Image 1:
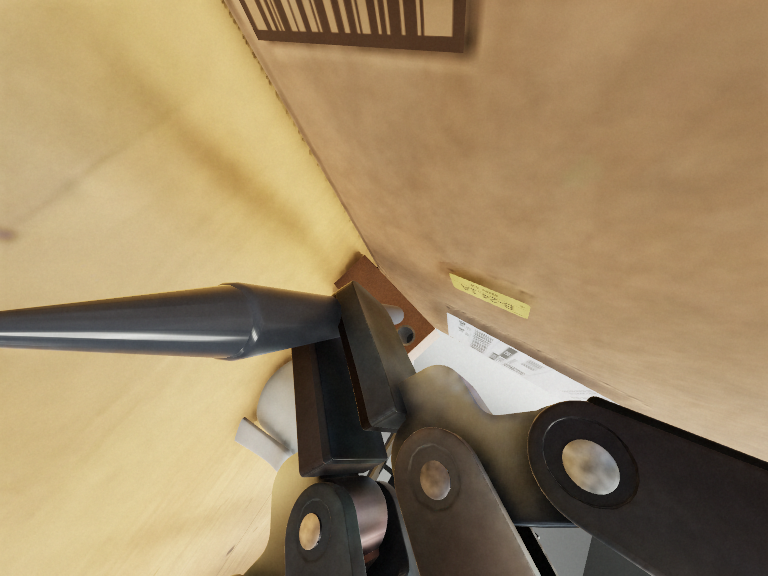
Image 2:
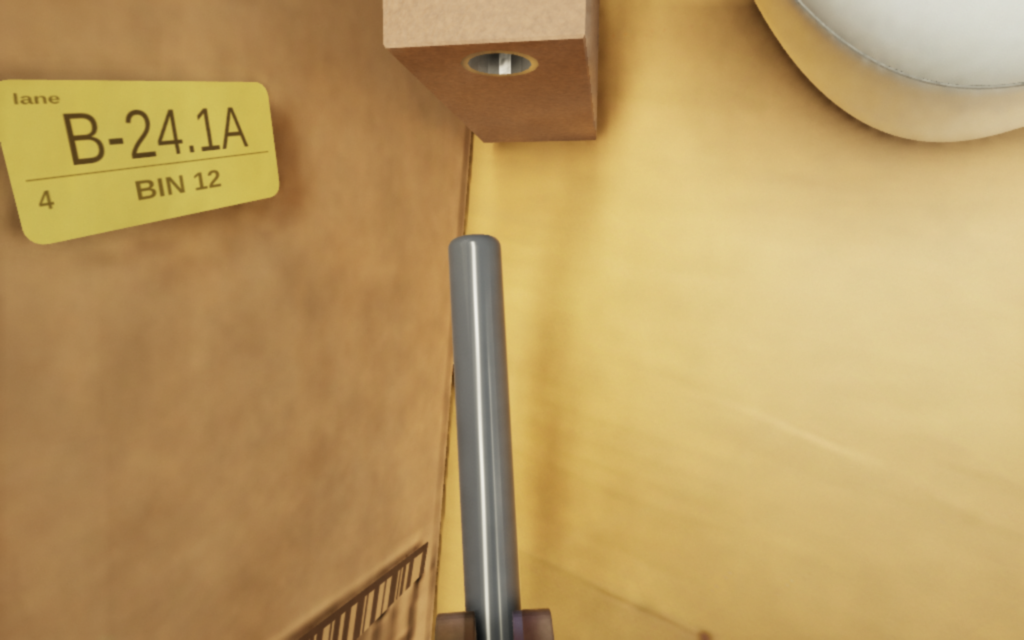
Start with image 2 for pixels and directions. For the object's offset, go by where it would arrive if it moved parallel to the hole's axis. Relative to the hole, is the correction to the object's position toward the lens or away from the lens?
Toward the lens
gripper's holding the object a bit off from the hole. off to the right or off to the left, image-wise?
to the left
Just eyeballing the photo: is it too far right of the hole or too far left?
It's too far left.
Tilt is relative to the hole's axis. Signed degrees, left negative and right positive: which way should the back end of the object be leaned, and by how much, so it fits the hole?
-3.4°
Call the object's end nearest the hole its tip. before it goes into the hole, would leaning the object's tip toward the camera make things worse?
no
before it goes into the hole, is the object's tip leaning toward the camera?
no
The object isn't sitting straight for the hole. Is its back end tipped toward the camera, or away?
Toward
